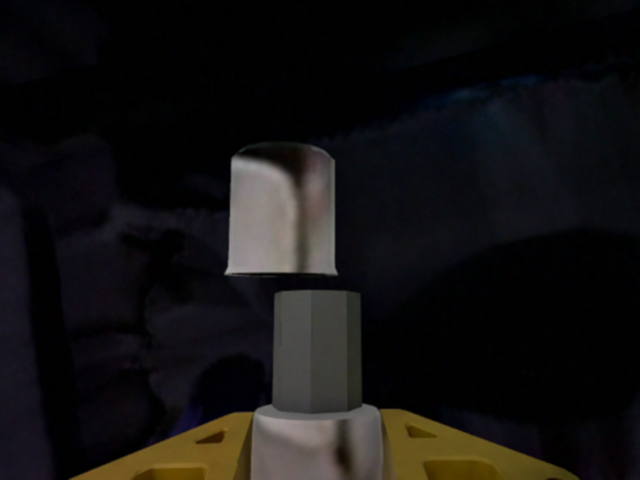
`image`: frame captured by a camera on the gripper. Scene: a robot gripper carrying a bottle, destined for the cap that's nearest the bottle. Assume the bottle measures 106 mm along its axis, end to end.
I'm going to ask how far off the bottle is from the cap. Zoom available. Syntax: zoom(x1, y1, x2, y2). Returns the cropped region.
zoom(150, 190, 440, 480)
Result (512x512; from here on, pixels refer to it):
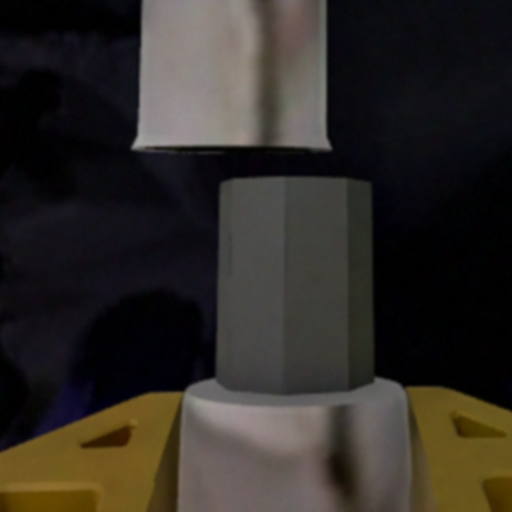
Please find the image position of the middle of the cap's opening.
(233, 149)
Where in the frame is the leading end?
(294, 181)
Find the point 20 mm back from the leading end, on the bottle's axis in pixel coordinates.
(295, 364)
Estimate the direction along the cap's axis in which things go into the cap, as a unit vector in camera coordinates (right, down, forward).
[0.00, -0.99, 0.12]
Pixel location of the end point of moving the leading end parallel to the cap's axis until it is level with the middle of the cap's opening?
(295, 149)
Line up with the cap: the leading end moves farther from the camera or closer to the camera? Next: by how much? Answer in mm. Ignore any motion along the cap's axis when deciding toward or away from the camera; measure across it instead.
Can't tell exactly from this view: somewhere between 2.0 mm closer and 14.0 mm farther. I'd look again from closer, or from another side.
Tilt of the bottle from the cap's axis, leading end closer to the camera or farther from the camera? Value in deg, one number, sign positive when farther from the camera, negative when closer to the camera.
+5
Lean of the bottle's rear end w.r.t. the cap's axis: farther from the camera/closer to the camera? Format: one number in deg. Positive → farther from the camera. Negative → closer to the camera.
-5
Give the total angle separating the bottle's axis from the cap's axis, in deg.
5
